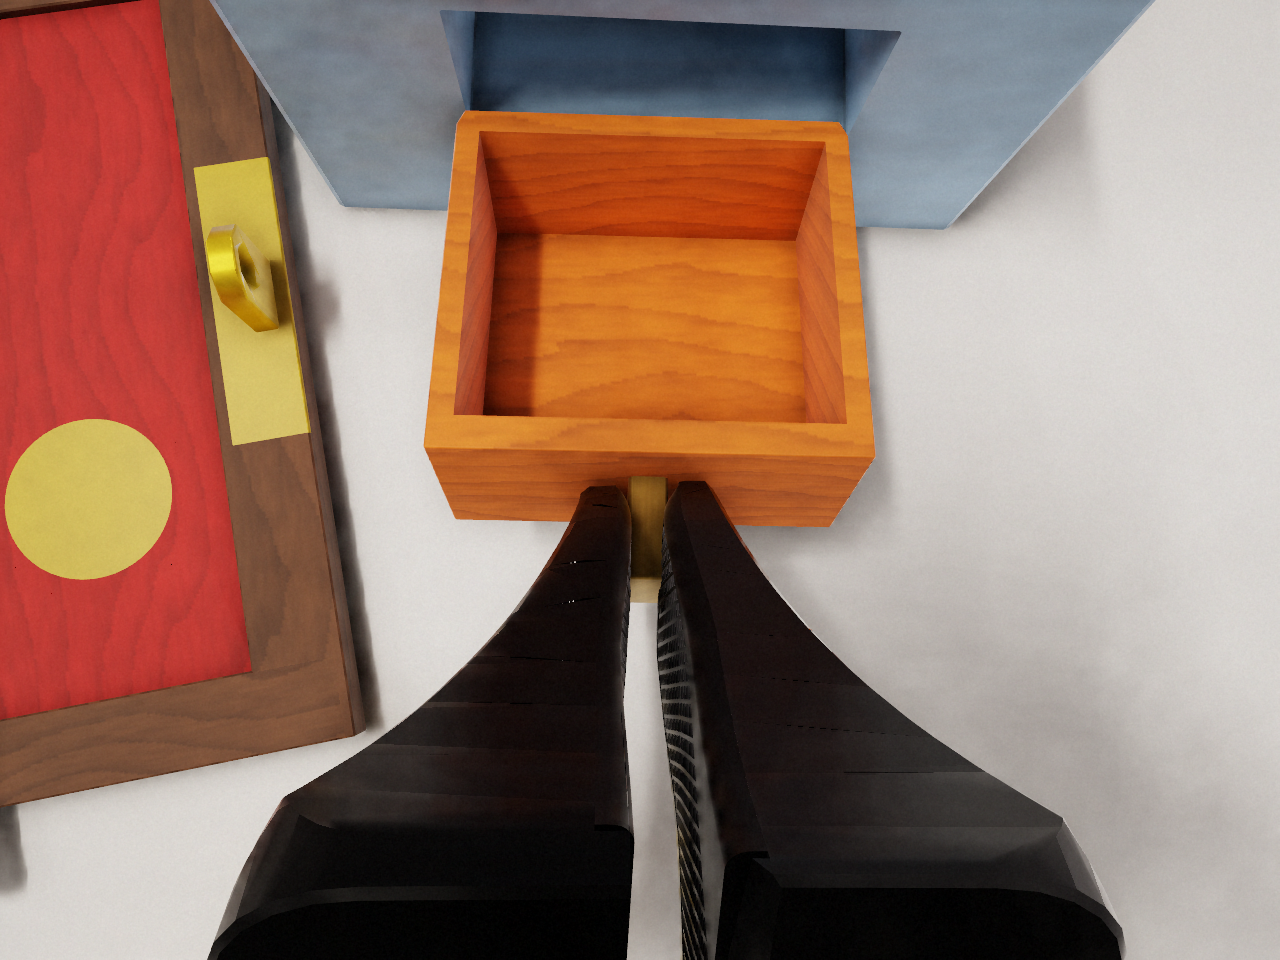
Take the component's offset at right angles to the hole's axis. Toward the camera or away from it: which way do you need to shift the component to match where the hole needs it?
Toward
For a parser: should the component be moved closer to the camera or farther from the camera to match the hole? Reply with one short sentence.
It should be moved closer to the camera.
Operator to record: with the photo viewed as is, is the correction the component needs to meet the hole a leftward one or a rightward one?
Rightward
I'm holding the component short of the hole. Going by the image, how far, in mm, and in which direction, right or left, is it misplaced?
1.9 mm, left
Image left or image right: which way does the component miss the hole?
Image left
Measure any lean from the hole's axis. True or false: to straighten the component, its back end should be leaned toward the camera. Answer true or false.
false
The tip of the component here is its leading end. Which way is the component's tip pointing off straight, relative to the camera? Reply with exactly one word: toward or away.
away
